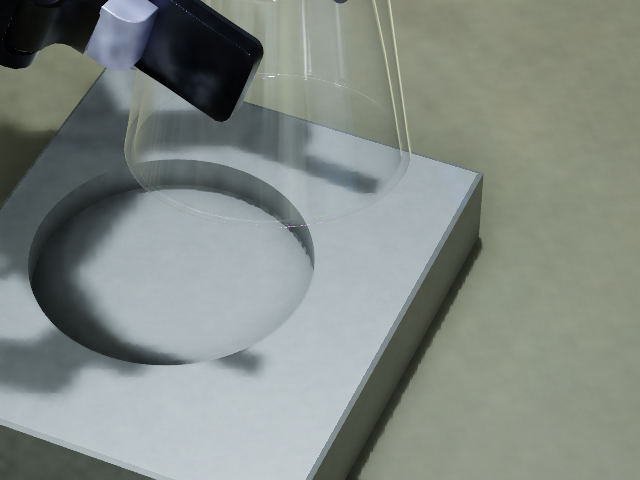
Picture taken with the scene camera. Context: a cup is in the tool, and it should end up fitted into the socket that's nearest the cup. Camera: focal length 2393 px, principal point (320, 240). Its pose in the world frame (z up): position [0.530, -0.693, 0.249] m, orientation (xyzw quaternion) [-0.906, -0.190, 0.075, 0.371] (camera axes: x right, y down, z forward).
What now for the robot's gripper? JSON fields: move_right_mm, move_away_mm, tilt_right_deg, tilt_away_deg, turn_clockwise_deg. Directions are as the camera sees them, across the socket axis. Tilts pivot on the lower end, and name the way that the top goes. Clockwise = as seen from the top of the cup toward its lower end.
{"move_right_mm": -27.0, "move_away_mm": -5.9, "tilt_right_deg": -2, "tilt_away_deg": -11, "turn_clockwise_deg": 0}
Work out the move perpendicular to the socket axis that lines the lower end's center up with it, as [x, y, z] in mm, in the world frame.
[-21.5, -17.3, 0.0]
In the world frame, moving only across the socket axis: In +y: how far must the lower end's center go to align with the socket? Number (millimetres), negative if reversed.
-17
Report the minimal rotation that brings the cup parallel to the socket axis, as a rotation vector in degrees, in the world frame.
[10, 4, 0]
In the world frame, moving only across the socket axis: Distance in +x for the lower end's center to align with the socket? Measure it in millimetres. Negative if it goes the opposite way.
-21
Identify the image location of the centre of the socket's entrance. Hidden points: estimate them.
(171, 258)
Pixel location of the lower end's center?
(268, 148)
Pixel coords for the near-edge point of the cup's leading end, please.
(274, 229)
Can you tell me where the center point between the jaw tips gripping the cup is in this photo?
(327, 43)
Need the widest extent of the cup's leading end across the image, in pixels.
286
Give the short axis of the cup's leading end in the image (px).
153
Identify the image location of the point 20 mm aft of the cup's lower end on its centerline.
(268, 84)
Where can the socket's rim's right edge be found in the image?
(314, 253)
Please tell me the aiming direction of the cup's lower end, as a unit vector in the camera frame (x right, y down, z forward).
[-0.02, 0.82, 0.57]
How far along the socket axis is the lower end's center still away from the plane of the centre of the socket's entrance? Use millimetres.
34 mm
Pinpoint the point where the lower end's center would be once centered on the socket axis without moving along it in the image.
(166, 167)
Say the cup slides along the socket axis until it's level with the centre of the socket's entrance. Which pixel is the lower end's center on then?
(269, 239)
